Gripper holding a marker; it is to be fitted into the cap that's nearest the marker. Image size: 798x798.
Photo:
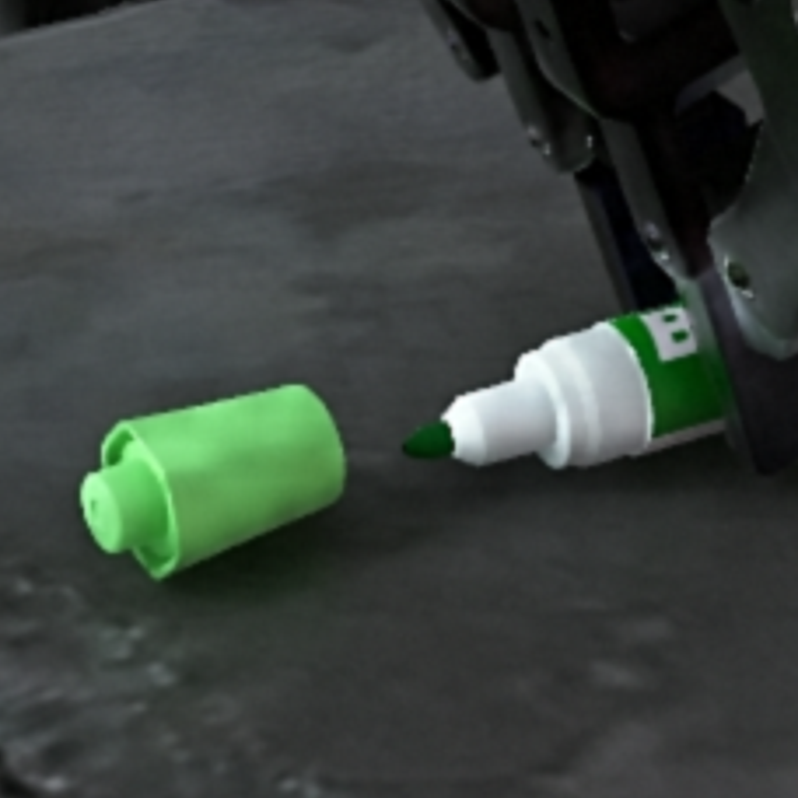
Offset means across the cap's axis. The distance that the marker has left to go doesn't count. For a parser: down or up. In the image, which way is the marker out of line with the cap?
down
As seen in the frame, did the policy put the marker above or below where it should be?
Below
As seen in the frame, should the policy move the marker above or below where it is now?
Above
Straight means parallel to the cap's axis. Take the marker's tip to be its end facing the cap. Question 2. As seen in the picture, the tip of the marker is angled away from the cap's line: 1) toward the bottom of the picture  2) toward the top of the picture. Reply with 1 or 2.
2
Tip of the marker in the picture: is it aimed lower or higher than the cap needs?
higher
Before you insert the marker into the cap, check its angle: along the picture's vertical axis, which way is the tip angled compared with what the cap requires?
Up
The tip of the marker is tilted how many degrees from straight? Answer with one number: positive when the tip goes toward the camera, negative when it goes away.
-14°
